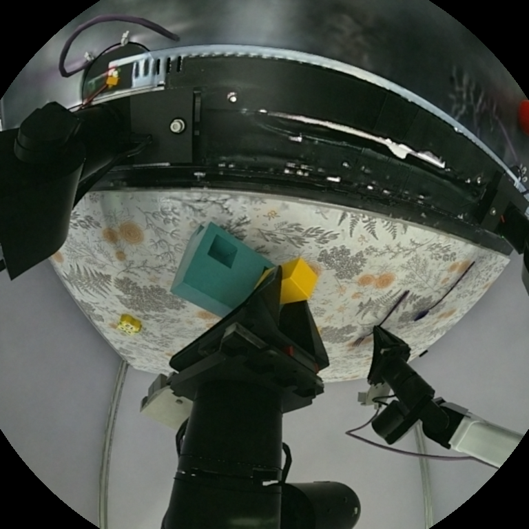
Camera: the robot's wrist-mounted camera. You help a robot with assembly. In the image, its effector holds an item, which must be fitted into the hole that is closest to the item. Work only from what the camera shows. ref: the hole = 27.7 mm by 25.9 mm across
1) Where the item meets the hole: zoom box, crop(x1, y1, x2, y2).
crop(210, 220, 340, 350)
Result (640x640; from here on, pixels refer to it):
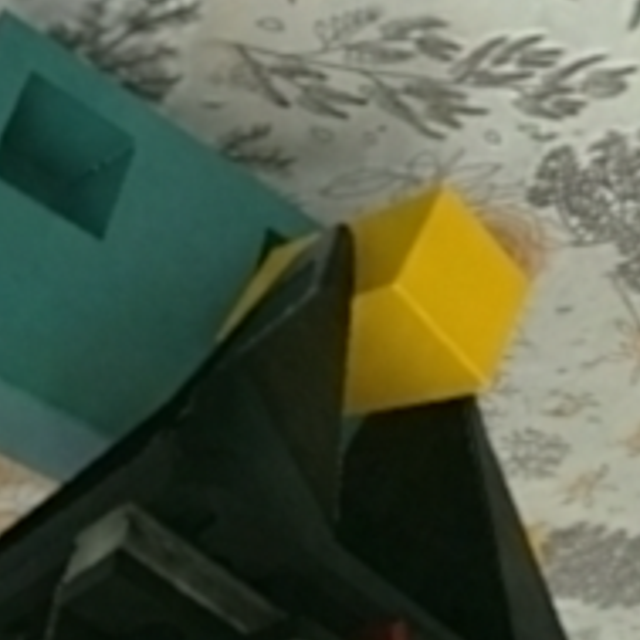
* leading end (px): [287, 336]
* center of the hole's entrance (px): [300, 303]
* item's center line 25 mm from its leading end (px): [370, 313]
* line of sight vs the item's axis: 39°
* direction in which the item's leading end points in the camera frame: [-0.60, 0.25, 0.76]
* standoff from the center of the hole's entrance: 11.9 mm
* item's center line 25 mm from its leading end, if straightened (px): [374, 306]
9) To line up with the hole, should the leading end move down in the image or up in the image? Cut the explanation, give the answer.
up
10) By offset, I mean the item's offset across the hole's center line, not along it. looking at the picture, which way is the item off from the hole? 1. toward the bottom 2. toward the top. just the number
1
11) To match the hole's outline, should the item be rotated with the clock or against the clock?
against
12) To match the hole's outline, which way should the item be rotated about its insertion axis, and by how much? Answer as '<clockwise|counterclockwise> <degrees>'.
counterclockwise 15
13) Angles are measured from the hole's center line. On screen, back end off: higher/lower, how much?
Lower, 2°
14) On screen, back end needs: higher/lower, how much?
Higher, 2°
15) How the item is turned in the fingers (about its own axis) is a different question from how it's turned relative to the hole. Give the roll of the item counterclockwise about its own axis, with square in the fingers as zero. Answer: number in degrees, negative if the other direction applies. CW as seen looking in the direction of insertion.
-3
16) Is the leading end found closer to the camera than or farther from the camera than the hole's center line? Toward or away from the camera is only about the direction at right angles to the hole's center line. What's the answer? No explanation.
closer
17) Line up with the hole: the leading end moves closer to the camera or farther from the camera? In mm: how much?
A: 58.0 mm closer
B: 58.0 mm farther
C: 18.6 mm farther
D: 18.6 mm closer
C
